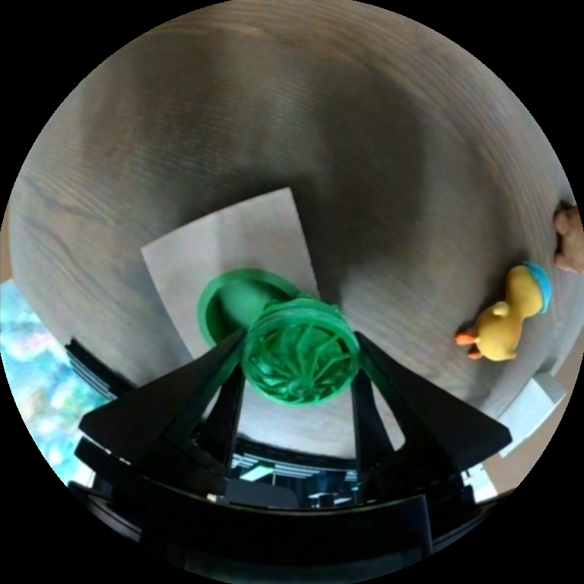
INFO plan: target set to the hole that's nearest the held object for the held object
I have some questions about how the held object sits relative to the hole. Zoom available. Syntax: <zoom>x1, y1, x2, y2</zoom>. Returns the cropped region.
<zoom>150, 130, 490, 470</zoom>
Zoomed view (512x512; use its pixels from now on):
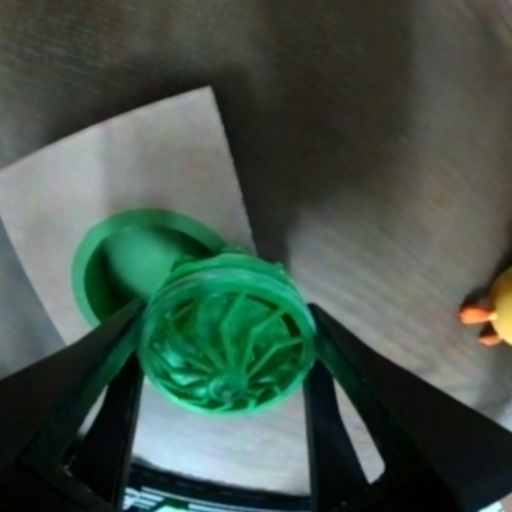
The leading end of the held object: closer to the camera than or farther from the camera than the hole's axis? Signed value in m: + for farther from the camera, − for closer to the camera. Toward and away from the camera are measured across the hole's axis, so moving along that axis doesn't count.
0.0004
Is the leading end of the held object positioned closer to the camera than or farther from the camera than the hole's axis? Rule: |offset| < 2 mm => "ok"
ok
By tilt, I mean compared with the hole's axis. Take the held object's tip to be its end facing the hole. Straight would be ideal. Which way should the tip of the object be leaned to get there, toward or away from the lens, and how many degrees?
Toward the lens, 3.1°
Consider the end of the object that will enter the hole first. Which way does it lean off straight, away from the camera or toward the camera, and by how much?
Away from the camera, 3.1°
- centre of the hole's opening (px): (154, 296)
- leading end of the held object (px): (226, 313)
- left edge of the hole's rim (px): (82, 281)
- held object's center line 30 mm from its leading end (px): (226, 375)
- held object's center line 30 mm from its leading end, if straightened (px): (226, 379)
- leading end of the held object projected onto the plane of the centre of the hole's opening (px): (226, 310)
